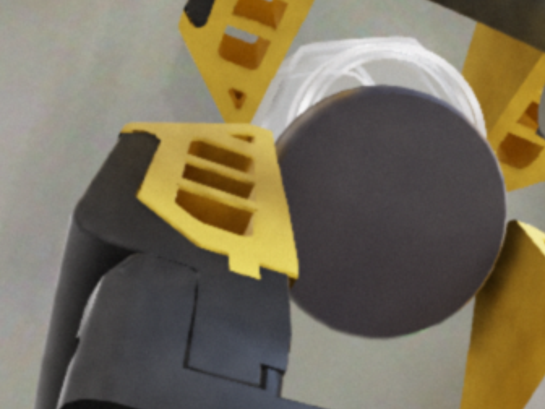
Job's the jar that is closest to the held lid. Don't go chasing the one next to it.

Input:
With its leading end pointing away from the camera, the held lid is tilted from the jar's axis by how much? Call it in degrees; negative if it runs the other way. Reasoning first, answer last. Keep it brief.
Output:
Leading end at (378, 210)
10 mm back along its center line: (392, 218)
If it were straight, that would be at (394, 214)
The difference has a component of 1.5 px toward the camera
At about 5.05 px/mm, that's 1.5 / 5.05 = 0.3 mm
Its rear end leans asin(0.3 / 10) = 2° that way, so its leading end points away from the camera
Final answer: 2

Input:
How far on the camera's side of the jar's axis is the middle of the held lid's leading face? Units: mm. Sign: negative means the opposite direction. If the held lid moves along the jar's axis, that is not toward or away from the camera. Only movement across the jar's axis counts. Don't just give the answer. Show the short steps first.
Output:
Leading end at (378, 210), jar at (394, 142)
Gap along the axis ≈ 9.7 mm
Pushed straight on, it lands at (365, 207)
Its miss has a component of 22.6 px toward the camera
Scale that way ≈ 4.49 px/mm
Offset = 22.6 / 4.49 = 5.0 mm
Final answer: 5.0

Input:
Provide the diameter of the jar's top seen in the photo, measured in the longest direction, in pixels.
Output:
203 px

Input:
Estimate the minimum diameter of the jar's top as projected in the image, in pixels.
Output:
190 px

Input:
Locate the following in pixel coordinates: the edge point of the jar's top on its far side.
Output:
(487, 153)

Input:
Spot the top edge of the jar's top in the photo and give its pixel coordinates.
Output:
(404, 41)

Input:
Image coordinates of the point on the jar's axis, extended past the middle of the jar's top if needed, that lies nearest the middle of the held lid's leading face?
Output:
(409, 142)
